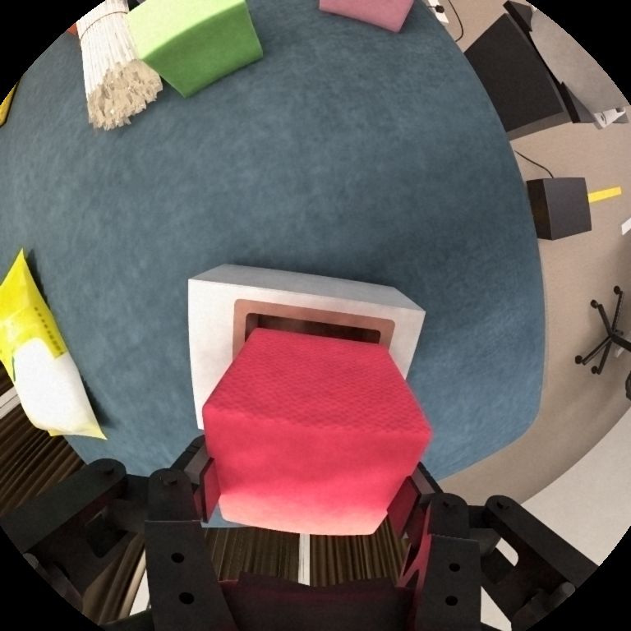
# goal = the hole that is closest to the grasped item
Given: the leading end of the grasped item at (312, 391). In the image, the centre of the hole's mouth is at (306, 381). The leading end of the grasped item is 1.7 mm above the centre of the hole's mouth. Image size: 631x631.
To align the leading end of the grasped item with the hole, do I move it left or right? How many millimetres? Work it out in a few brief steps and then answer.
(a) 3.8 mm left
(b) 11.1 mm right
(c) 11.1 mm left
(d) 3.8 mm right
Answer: Leading end at (312, 391), hole at (306, 381)
Gap along the axis ≈ 1.7 mm
Pushed straight in, it lands at (312, 389)
Its miss has a component of 6.6 px right
Scale that way ≈ 1.76 px/mm
Offset = 6.6 / 1.76 = 3.8 mm
Answer: a

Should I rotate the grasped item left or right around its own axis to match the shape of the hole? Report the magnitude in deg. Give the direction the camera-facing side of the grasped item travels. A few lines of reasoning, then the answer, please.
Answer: Across its leading end, its midline runs from (252, 382) to (371, 397)
Matched to the hole, that would run from (252, 382) to (371, 397)
So it's rolled about 0°
Answer: 0°

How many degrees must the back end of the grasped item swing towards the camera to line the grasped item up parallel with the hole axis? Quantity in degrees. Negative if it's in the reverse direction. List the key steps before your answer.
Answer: If it were straight, the grasped item would be seen about 35° from end-on
It's seen about 34° from end-on
Its back end leans 35 - 34 = 1° towards the camera, so its leading end points away from the camera
Answer: -1

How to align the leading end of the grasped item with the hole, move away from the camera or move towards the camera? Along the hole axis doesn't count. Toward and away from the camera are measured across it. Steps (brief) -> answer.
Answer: Leading end at (312, 391), hole at (306, 381)
Gap along the axis ≈ 1.7 mm
Pushed straight in, it lands at (312, 389)
Its miss has a component of 8.5 px away from the camera
Scale that way ≈ 1.45 px/mm
Offset = 8.5 / 1.45 = 5.9 mm
Answer: Towards

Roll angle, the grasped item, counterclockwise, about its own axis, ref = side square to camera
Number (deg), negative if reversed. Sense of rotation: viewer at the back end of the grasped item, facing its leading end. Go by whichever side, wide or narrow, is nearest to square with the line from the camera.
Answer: -6
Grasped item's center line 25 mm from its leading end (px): (311, 419)
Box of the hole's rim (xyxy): [243, 311, 382, 431]
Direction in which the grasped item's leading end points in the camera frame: [0.01, -0.30, 0.95]
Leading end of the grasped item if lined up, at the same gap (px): (305, 382)
